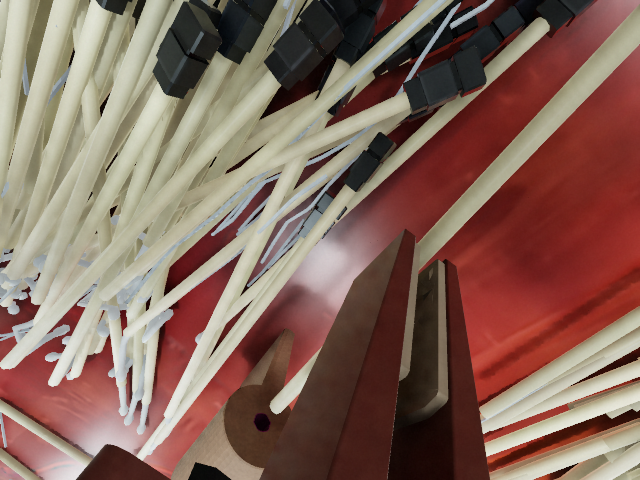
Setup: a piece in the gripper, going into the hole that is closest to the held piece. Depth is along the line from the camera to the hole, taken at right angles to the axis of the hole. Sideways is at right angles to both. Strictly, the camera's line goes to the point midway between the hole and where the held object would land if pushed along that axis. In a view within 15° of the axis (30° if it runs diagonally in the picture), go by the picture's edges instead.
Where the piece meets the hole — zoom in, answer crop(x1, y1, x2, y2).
crop(230, 350, 330, 450)
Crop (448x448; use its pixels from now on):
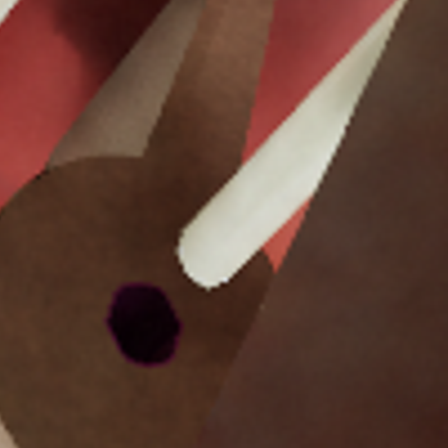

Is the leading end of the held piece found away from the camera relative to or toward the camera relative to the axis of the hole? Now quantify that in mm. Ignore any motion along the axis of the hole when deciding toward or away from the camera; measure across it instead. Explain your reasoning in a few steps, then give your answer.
Leading end at (205,255), hole at (144,323)
Gap along the axis ≈ 6.8 mm
Pushed straight in, it lands at (164,300)
Its miss has a component of 30.4 px away from the camera
Scale that way ≈ 10.79 px/mm
Offset = 30.4 / 10.79 = 2.8 mm
Answer: Away, 2.8 mm

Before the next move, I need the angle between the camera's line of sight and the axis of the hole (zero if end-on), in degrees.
39 deg

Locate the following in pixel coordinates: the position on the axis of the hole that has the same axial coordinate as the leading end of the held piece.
(186,278)

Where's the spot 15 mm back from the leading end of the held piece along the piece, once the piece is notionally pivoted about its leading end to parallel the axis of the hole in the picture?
(303,147)
